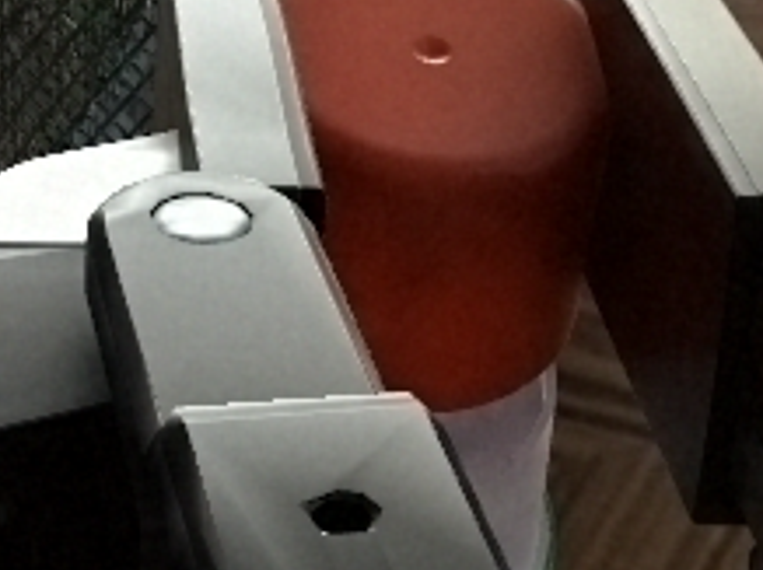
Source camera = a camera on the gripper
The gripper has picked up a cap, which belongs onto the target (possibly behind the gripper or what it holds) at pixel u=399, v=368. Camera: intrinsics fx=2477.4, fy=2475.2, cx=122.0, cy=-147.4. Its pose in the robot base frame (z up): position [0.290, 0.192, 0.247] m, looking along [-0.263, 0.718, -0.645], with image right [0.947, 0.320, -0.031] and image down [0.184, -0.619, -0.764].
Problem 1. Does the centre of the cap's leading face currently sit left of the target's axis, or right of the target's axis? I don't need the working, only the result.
left
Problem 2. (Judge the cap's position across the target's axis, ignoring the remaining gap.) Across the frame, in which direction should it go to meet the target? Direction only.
right
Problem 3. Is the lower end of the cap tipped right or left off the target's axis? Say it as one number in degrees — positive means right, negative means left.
-4
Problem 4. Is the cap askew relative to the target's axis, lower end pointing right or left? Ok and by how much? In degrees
left, 4 degrees
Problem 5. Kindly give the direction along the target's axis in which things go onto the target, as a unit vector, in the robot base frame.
[0.00, 0.00, -1.00]
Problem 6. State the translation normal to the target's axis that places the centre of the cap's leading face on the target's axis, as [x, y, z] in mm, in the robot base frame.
[0.8, 0.3, 0.0]
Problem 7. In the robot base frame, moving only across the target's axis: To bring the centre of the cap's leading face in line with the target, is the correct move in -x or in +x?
+x
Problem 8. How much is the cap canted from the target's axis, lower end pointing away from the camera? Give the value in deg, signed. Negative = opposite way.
-4
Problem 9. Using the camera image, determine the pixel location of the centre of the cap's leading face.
(393, 274)
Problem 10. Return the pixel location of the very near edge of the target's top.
(391, 500)
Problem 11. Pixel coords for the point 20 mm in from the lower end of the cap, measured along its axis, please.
(429, 66)
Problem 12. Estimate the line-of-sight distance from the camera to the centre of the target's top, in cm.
19.0 cm
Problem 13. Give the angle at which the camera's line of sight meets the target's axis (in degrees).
38 degrees
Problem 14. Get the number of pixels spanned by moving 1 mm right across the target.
13.5
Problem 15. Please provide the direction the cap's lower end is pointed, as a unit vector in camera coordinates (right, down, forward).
[-0.05, 0.80, 0.60]
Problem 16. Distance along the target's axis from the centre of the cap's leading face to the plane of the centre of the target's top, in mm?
10.8 mm
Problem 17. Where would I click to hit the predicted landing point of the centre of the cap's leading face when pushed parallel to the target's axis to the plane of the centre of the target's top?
(388, 368)
